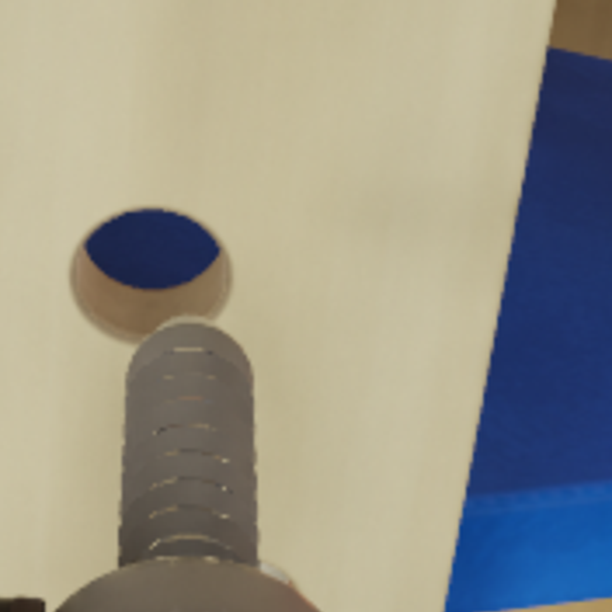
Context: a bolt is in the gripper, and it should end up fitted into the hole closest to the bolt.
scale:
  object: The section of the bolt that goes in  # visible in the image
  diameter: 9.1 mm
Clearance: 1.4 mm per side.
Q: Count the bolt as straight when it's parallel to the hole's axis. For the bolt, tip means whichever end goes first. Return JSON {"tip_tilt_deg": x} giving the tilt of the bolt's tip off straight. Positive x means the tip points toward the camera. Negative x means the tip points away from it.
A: {"tip_tilt_deg": -3}
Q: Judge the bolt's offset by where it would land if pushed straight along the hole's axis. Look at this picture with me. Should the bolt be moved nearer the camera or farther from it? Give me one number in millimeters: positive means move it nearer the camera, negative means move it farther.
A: -7 mm
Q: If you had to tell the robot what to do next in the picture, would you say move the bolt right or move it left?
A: I'd say move it left.
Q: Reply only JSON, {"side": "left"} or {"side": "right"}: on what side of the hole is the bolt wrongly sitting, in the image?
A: {"side": "right"}
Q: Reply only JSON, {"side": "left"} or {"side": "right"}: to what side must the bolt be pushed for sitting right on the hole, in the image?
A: {"side": "left"}
